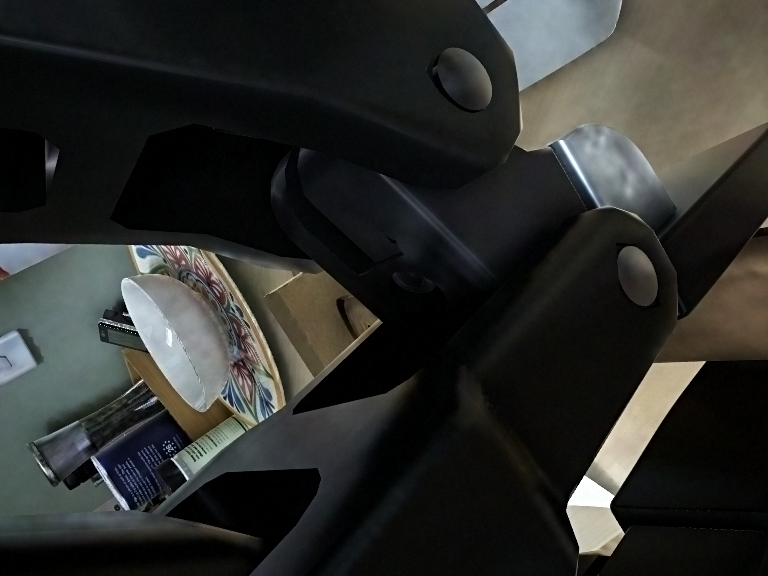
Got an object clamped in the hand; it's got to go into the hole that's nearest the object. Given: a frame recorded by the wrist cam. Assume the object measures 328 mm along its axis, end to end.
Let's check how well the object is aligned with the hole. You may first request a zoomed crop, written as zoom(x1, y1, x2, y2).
zoom(280, 260, 440, 420)
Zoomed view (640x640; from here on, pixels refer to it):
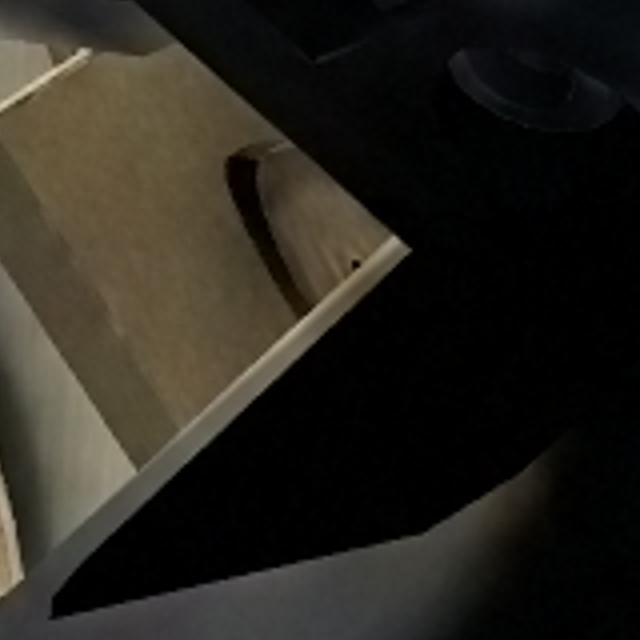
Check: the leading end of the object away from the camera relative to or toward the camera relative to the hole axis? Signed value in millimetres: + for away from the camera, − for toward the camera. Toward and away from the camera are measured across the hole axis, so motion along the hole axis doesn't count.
-1.5
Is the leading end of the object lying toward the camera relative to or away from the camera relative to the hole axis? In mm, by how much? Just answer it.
Toward, 1.5 mm
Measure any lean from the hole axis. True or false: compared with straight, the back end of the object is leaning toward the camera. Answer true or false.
true
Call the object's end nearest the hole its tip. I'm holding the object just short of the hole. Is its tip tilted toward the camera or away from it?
Away from the camera.
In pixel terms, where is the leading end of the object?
[341, 262]
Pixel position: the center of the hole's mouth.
[343, 270]
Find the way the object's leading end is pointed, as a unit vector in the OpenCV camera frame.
[-0.31, 0.08, 0.95]
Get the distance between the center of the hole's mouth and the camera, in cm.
24.6 cm
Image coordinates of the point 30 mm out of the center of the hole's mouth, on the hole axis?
[501, 228]
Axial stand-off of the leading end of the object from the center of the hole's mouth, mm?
2.7 mm
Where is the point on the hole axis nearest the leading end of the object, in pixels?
[356, 266]
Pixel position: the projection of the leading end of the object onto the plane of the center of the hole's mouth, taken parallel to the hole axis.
[328, 265]
